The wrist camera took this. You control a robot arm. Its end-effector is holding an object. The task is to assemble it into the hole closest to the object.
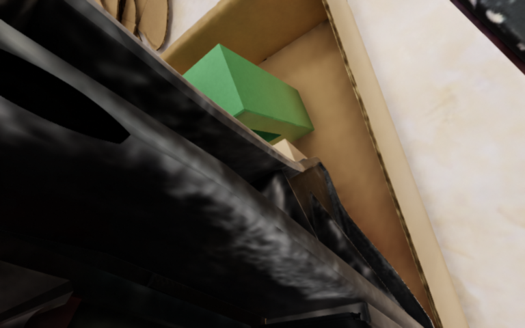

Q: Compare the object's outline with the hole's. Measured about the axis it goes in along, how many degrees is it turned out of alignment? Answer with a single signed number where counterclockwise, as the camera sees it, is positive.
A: -7.0 degrees
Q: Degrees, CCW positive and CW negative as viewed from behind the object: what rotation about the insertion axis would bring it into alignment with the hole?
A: 7.0°
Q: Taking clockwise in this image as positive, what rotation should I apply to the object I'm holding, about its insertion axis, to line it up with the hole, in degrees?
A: -7.0°
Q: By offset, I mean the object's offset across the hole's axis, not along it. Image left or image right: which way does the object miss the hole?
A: Image right
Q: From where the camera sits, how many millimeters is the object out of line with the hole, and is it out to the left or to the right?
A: 13 mm, to the right
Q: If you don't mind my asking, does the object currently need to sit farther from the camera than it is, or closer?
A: farther
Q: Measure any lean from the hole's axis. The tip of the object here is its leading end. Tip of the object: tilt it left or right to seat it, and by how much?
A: Left by 1.9°
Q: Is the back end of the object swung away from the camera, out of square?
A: No
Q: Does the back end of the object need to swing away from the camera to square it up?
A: Yes
